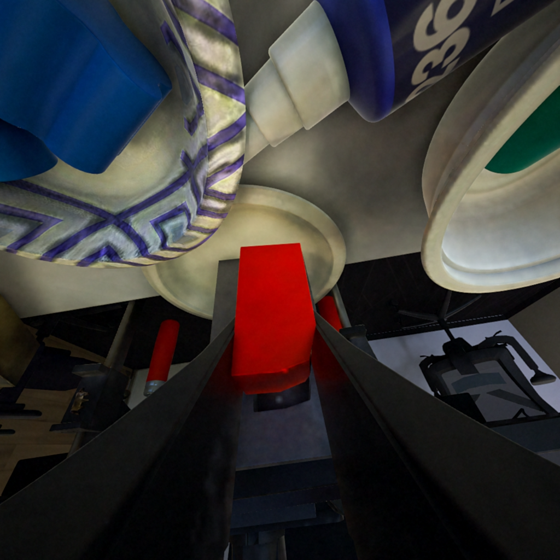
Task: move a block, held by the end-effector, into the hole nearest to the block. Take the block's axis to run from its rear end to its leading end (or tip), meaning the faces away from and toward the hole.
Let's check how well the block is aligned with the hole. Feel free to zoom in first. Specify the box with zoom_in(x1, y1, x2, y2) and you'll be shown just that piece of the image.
zoom_in(190, 250, 400, 460)
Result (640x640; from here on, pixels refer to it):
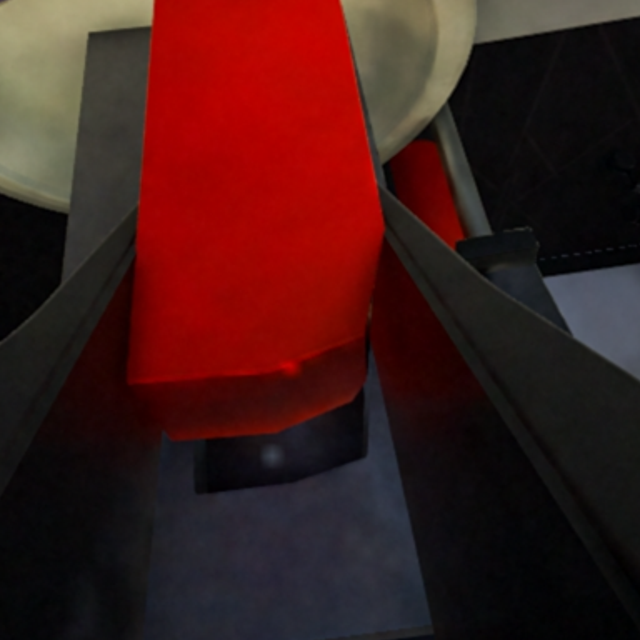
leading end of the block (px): x=264, y=235
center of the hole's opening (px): x=273, y=296
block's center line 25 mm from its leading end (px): x=255, y=151
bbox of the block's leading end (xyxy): [170, 91, 363, 439]
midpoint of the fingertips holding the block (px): x=254, y=200
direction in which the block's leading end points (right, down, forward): [0.03, 0.63, 0.78]
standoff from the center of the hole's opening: 22.0 mm
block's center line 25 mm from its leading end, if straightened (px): x=253, y=152
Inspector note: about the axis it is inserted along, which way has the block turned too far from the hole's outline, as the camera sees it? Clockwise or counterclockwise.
clockwise
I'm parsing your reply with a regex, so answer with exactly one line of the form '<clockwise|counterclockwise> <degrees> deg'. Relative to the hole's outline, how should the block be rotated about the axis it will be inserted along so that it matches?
counterclockwise 2 deg
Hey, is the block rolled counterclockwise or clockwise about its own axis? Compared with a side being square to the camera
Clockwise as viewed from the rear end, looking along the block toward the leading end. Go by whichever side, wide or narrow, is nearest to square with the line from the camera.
clockwise
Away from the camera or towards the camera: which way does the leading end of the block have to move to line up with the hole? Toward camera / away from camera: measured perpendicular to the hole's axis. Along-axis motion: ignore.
towards
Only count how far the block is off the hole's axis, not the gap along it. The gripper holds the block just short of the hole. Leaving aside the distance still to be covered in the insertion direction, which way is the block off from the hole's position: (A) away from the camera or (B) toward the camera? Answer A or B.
A
